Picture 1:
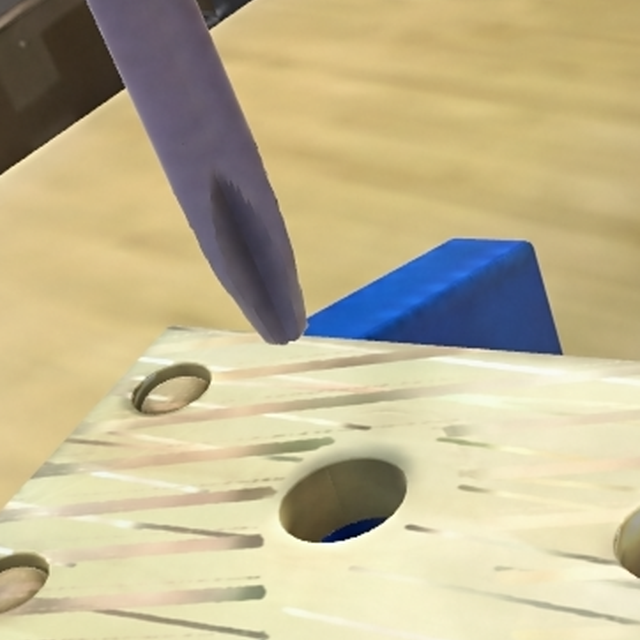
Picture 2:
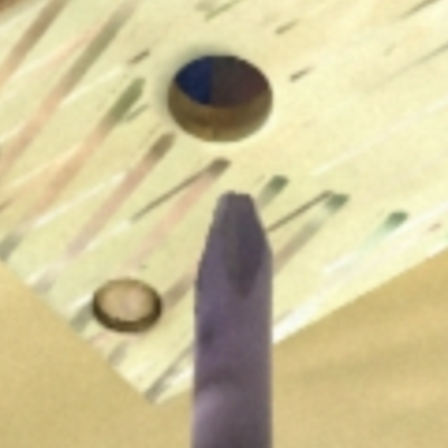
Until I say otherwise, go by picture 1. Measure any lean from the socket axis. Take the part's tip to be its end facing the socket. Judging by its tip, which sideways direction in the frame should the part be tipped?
Left
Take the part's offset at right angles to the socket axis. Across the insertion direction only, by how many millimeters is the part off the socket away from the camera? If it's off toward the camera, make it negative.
-2 mm
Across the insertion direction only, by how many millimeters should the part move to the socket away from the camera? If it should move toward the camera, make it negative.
+2 mm
